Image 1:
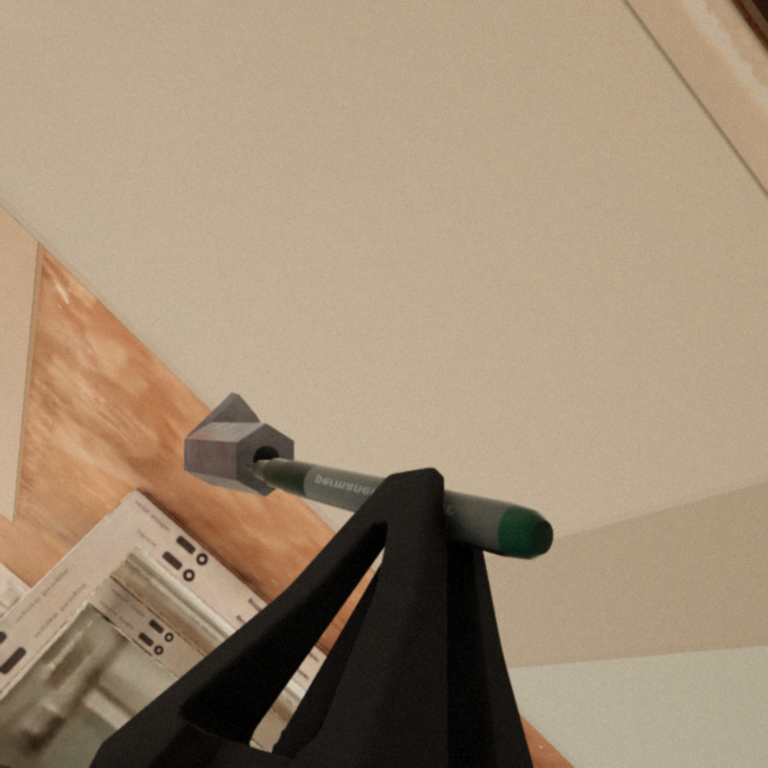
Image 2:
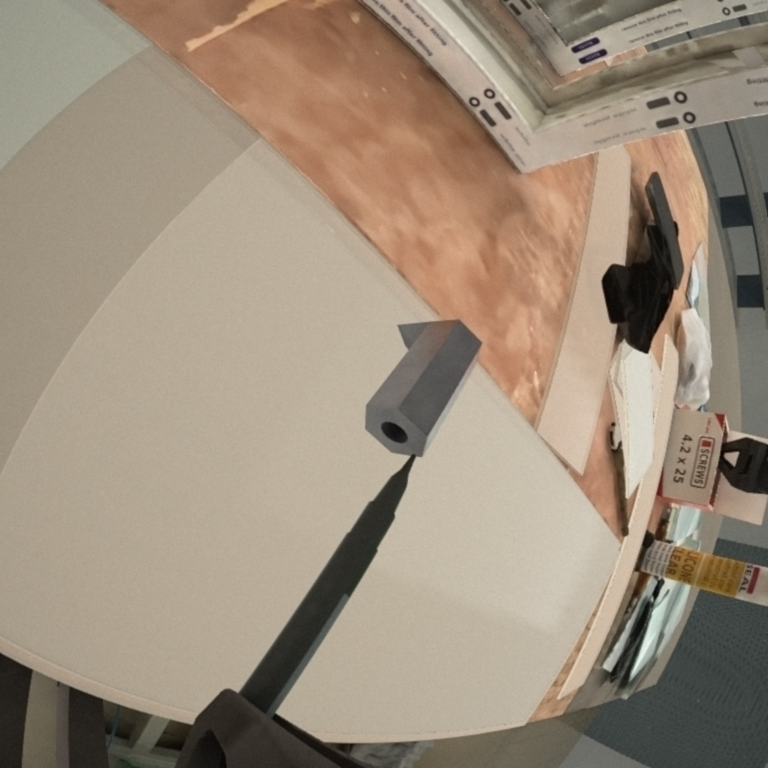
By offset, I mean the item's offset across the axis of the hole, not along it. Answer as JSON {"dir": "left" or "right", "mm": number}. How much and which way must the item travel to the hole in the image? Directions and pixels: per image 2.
{"dir": "left", "mm": 9.4}
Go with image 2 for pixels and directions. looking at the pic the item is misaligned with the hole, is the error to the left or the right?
to the right
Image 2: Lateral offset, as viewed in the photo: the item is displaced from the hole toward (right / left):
Right
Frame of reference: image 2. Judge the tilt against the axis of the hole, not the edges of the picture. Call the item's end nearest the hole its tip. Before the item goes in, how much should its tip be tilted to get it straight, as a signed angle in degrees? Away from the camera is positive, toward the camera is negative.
-2.5°
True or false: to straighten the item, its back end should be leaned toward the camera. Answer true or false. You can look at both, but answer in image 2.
false
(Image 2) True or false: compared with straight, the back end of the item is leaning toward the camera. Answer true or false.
true
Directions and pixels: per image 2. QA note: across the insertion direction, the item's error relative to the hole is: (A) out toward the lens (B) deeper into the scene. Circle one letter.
A
